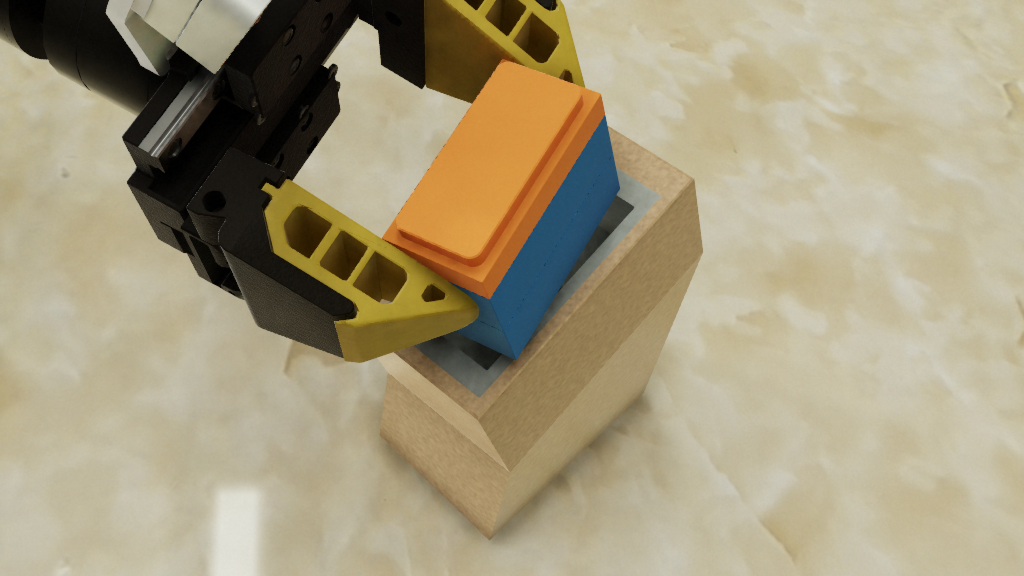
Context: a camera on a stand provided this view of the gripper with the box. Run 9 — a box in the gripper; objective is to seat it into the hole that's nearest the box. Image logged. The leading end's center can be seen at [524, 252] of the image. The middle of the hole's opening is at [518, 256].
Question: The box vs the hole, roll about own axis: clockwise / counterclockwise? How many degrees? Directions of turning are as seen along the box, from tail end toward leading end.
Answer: Counterclockwise, 12 deg

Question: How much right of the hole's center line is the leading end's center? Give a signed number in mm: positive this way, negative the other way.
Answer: +2.0

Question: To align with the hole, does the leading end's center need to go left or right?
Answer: Left

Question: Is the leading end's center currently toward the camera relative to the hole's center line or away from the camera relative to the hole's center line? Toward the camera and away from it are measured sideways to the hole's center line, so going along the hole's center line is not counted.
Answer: Toward

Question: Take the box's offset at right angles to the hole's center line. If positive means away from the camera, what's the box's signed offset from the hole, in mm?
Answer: -2.4 mm
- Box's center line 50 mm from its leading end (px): [491, 160]
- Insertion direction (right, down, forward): [0.20, 0.46, 0.87]
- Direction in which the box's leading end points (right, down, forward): [0.19, 0.46, 0.87]
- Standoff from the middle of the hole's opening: 4.4 mm
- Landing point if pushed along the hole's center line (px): [527, 259]
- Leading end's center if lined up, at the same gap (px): [515, 249]
